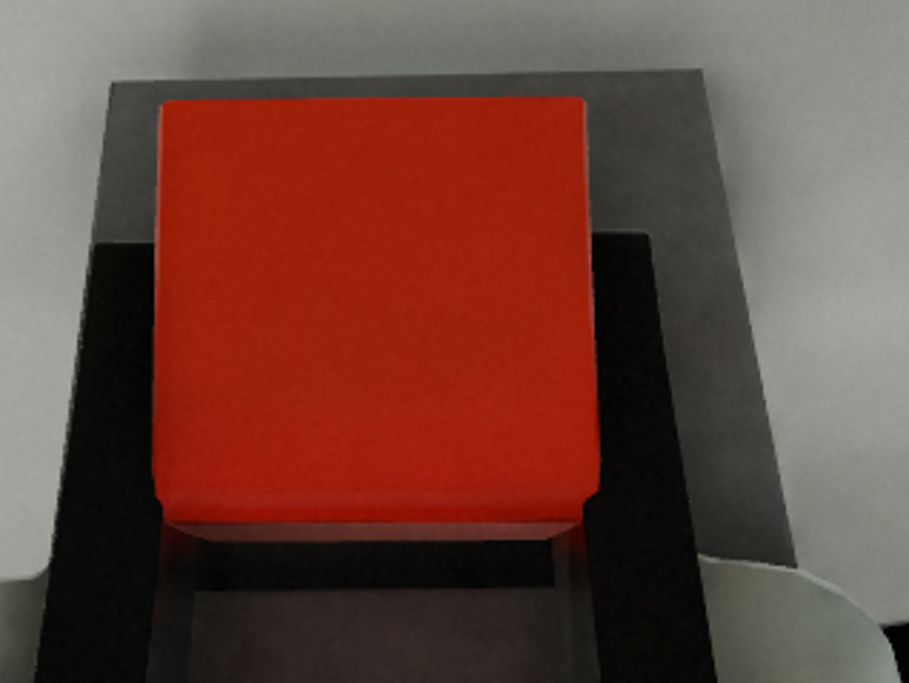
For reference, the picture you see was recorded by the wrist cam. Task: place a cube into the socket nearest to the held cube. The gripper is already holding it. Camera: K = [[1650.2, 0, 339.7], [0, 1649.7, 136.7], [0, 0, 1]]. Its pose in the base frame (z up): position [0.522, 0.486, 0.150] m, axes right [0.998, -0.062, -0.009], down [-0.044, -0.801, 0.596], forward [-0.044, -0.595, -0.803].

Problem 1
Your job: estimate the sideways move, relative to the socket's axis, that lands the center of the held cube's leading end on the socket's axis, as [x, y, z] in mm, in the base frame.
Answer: [-0.3, 0.1, -0.6]
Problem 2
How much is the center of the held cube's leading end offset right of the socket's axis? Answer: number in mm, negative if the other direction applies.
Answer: 0.3
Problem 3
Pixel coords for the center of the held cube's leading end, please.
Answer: (375, 363)
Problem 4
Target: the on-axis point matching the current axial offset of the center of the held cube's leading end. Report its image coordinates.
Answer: (371, 357)
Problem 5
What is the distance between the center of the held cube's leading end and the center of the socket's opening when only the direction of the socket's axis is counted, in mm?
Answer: 7.2
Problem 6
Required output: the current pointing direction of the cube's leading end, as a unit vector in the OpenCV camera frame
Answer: [0.02, 0.27, 0.96]
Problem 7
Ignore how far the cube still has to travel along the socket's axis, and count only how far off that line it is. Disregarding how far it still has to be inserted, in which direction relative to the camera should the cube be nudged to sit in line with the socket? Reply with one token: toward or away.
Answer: away
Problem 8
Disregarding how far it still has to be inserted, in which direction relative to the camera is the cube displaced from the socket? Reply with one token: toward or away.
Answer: toward
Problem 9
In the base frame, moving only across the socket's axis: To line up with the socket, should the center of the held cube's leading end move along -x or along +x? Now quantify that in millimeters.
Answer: 0.3 mm -x
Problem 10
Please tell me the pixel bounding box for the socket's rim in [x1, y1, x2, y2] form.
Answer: [153, 239, 598, 592]
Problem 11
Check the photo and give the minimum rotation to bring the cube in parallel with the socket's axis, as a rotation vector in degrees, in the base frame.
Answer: [-25, 1, 1]
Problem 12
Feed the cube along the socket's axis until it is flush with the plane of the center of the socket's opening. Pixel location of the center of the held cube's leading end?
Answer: (376, 408)
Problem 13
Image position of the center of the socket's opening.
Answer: (373, 402)
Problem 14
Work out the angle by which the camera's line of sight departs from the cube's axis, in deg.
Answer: 8
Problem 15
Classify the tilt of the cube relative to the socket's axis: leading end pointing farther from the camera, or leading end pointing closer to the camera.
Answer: Farther
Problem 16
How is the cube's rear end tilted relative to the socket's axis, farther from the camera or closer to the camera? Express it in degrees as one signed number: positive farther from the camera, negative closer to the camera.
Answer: -25
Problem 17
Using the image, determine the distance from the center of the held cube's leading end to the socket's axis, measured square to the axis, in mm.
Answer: 0.7
